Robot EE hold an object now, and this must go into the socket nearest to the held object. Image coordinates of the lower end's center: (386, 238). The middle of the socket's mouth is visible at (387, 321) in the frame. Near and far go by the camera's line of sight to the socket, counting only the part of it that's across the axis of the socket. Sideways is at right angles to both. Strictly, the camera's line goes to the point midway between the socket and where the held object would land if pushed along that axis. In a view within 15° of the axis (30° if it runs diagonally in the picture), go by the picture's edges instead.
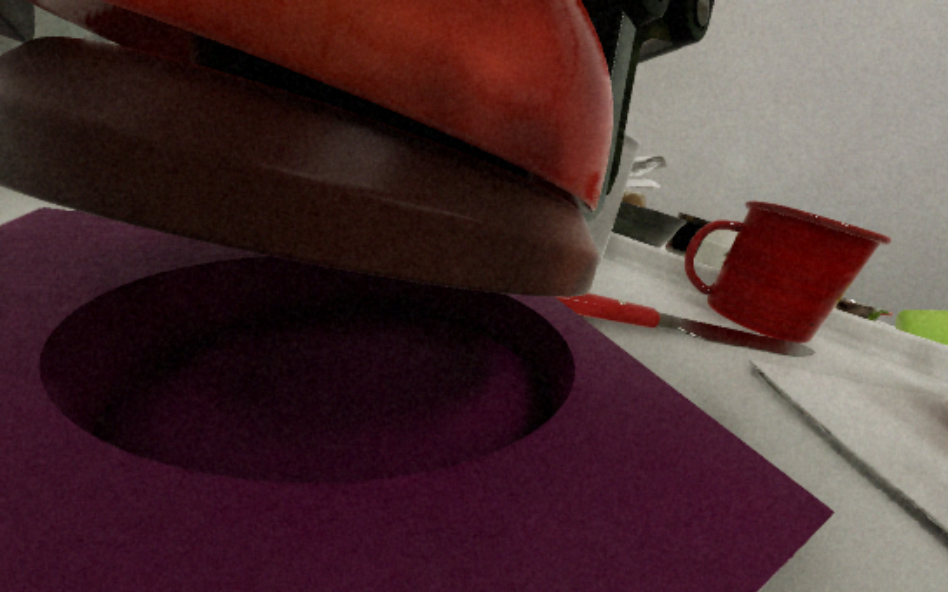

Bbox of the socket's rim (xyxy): [39, 255, 573, 480]
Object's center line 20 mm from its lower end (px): (399, 105)
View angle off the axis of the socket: 64°
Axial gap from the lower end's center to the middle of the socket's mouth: 15.9 mm
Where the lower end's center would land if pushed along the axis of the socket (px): (382, 321)
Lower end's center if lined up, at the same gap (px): (392, 238)

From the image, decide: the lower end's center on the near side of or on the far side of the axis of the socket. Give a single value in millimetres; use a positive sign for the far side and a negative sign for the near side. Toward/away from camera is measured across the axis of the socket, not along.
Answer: -0.2

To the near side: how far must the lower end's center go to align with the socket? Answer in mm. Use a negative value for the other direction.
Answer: -0.2

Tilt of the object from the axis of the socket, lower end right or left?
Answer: Left

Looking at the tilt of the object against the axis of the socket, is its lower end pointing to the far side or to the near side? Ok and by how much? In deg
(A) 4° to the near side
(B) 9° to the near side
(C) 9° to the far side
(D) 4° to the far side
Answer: B

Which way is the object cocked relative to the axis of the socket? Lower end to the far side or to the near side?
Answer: Near side
